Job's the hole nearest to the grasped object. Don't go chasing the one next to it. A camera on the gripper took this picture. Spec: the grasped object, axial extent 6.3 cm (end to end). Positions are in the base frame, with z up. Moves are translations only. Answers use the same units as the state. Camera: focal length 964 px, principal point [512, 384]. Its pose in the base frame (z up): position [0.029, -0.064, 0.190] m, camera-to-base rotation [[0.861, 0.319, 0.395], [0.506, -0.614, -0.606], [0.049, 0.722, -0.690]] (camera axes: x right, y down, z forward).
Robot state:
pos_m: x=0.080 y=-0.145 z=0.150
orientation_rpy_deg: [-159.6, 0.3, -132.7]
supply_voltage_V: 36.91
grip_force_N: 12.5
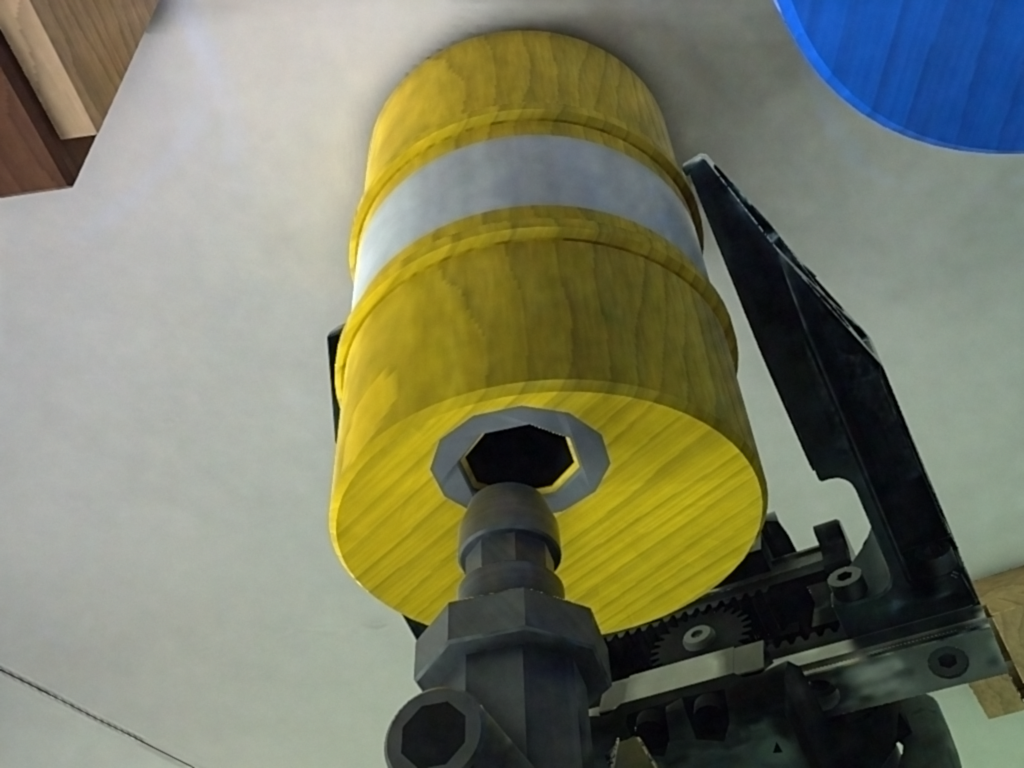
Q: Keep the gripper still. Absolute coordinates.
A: x=0.080 y=-0.145 z=0.150
